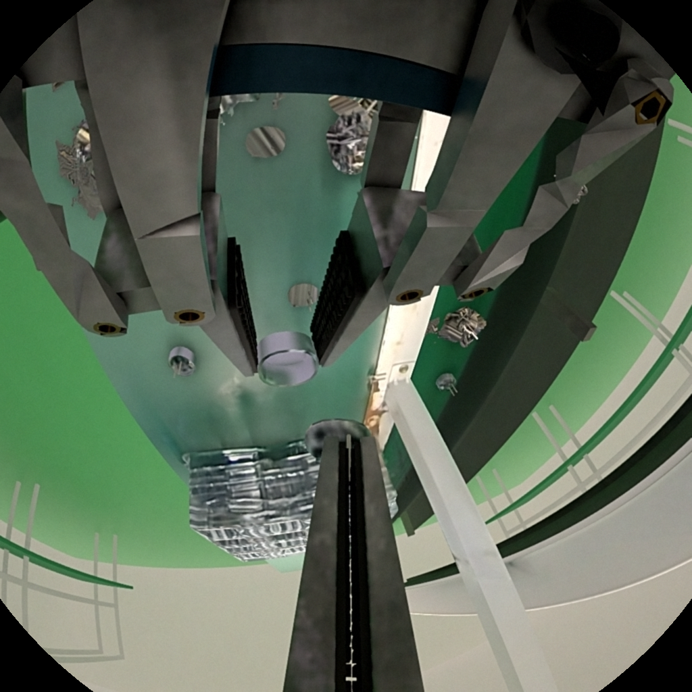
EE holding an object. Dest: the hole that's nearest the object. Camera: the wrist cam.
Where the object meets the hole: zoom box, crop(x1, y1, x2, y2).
crop(240, 300, 420, 480)
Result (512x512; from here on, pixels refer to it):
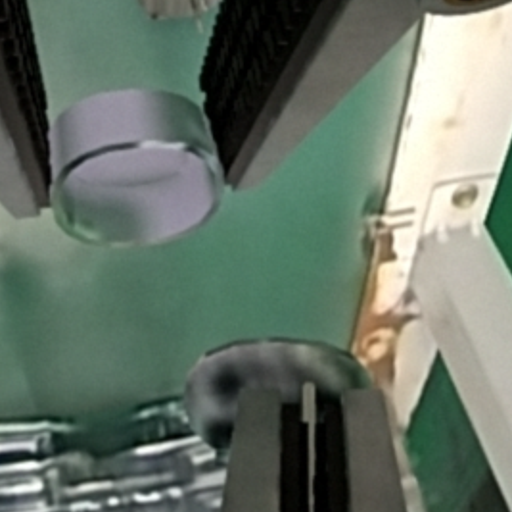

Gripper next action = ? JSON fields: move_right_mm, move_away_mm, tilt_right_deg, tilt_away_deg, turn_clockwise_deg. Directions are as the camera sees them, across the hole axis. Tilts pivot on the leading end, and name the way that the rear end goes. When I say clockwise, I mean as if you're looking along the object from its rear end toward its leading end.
{"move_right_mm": -12.2, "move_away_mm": -1.8, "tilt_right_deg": 13, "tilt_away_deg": 21, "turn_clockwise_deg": 0}

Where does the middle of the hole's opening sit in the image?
[138, 196]

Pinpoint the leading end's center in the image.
[279, 400]

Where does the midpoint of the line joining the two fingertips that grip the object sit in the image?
[309, 472]

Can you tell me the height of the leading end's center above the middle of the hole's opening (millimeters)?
38.6

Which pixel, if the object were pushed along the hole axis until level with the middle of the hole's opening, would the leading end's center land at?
[218, 186]

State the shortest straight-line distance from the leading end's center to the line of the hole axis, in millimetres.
12.4
